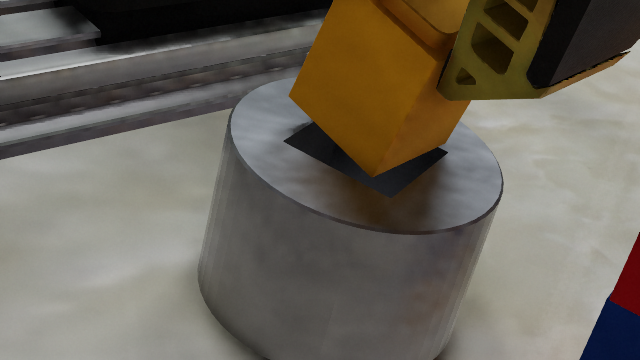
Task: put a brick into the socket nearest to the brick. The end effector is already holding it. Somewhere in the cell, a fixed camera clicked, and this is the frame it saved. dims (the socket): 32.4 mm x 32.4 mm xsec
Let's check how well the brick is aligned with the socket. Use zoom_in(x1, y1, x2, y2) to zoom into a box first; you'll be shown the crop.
zoom_in(220, 0, 550, 330)
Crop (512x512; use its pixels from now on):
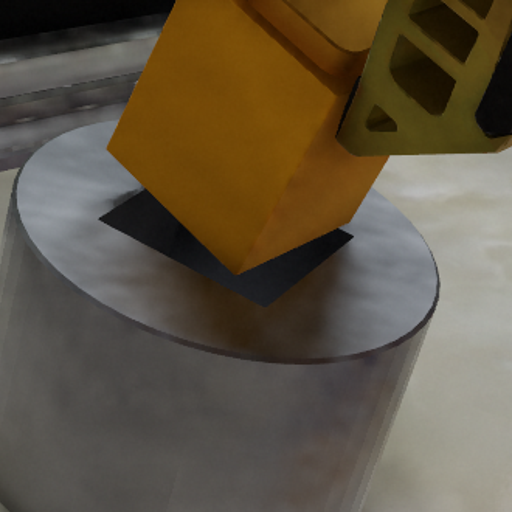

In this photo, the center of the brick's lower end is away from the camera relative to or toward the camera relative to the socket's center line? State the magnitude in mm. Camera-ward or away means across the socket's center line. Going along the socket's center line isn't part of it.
Away, 5.6 mm

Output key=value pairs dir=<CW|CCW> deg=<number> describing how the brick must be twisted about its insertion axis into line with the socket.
dir=CCW deg=10

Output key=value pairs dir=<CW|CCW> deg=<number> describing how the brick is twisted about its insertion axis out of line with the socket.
dir=CW deg=10

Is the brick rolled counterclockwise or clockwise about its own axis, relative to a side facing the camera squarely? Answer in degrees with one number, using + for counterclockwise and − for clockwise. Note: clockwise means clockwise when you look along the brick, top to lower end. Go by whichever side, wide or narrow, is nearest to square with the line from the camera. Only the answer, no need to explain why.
-25

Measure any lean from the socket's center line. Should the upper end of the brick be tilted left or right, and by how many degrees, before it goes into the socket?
Left, 10 degrees

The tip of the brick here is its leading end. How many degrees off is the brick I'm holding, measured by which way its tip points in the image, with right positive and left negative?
-10°

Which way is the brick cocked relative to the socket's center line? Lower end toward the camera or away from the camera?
Away

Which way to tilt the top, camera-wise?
Away from the camera.
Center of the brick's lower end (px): (229, 186)
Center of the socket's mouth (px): (228, 227)
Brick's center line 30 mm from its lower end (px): (303, 49)
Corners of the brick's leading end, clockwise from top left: (104, 148), (225, 105), (350, 222), (234, 276)
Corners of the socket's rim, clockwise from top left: (96, 219), (196, 156), (355, 236), (265, 308)
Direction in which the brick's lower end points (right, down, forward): [-0.36, 0.69, 0.63]
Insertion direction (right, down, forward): [-0.22, 0.82, 0.53]
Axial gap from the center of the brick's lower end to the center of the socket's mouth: 4.6 mm
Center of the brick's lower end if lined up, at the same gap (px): (235, 204)
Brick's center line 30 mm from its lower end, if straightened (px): (274, 27)
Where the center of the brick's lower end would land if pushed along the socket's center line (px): (223, 209)
